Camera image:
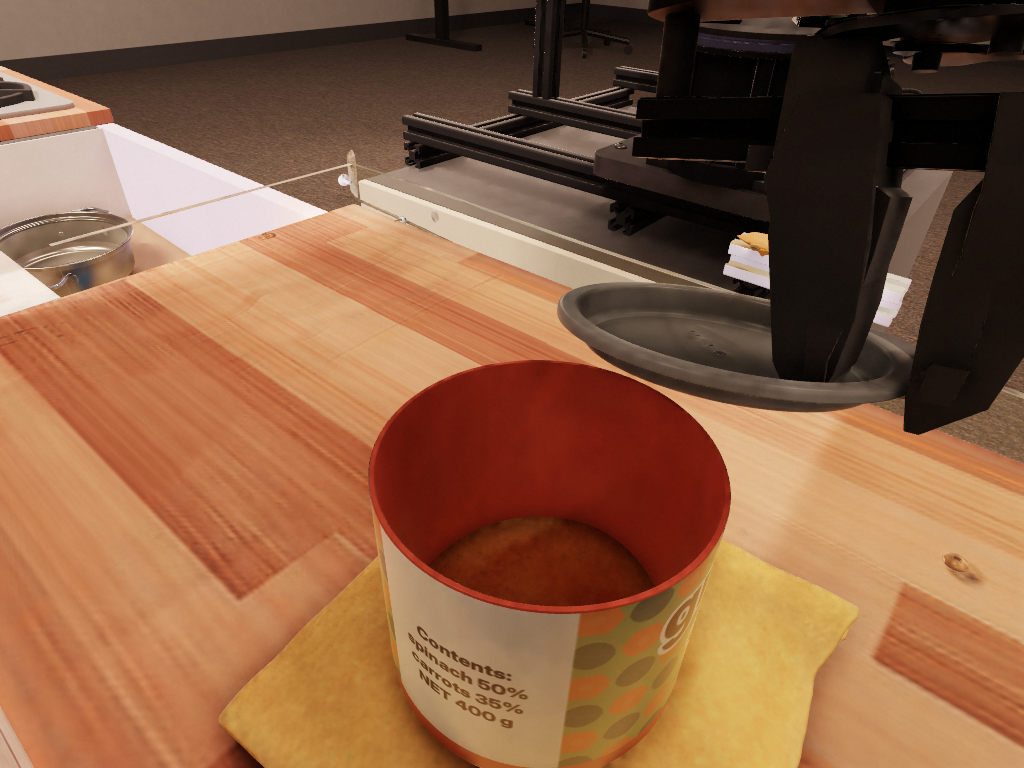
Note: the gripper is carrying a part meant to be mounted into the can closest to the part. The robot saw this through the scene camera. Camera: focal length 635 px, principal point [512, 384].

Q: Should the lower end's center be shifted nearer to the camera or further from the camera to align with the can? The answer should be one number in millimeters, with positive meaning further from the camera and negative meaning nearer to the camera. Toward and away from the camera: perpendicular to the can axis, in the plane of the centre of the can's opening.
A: -28.8
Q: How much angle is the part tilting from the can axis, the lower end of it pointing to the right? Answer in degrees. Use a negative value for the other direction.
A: -1.2
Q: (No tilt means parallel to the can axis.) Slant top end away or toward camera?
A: toward
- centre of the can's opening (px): [548, 457]
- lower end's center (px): [718, 357]
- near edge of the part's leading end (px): [728, 409]
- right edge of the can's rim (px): [725, 493]
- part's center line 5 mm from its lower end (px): [724, 333]
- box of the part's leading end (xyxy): [580, 315, 874, 418]
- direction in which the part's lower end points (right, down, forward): [-0.11, 0.92, 0.37]
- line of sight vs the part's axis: 73.6°
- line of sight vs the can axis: 47.7°
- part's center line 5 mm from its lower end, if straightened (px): [724, 335]
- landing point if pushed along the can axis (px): [709, 393]
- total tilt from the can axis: 14.7°
